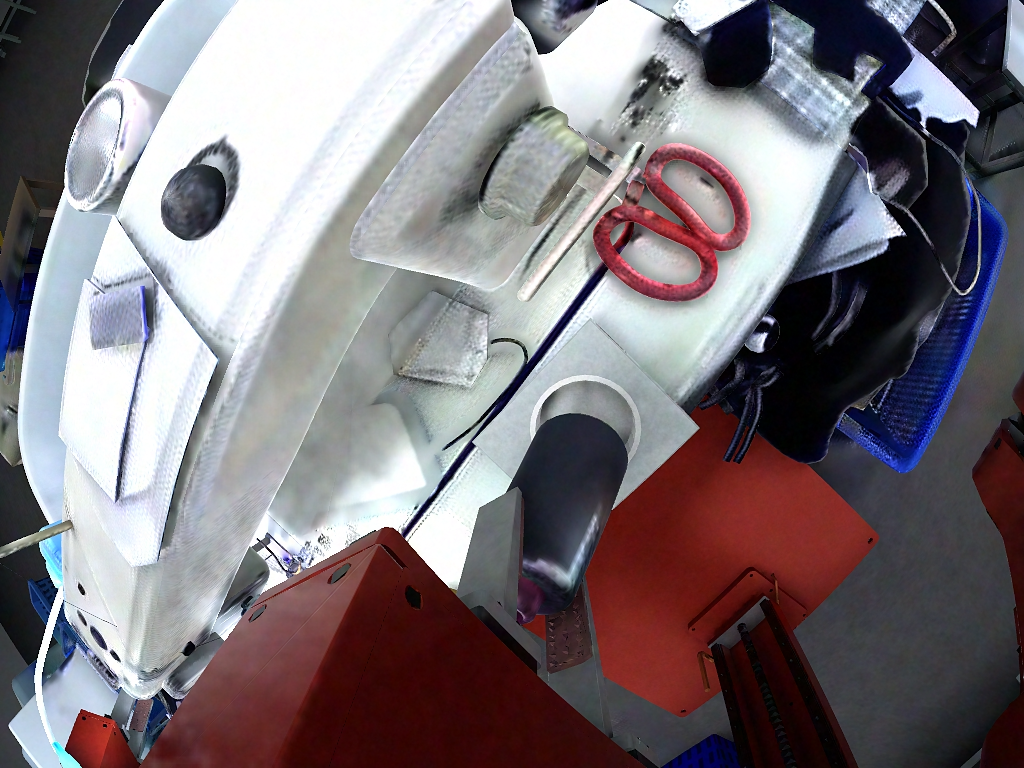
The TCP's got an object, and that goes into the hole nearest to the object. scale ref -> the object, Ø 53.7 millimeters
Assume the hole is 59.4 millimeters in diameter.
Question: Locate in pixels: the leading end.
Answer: (581, 449)
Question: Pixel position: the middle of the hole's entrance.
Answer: (585, 430)
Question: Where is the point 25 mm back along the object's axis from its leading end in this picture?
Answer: (569, 480)
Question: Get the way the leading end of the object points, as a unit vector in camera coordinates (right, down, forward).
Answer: [0.38, -0.52, 0.77]
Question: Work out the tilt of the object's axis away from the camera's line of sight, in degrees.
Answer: 43°
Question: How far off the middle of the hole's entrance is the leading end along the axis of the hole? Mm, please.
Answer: Can't tell exactly from nearly end-on: probably 0 to 26 mm. A side view would help.
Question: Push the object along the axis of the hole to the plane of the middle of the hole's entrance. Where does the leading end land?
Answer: (582, 440)
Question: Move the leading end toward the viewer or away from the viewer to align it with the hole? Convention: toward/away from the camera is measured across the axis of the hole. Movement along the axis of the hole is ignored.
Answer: Toward
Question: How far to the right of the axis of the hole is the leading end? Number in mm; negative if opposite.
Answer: -0.9
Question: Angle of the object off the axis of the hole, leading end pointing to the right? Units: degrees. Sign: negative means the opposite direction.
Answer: 11
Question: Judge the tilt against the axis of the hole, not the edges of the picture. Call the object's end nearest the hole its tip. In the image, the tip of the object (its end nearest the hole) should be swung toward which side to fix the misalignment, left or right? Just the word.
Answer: left
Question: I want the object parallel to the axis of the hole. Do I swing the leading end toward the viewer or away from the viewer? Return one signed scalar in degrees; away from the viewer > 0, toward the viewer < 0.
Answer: 24
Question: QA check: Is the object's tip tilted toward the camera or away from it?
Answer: The tip is tilted 24° toward the camera.
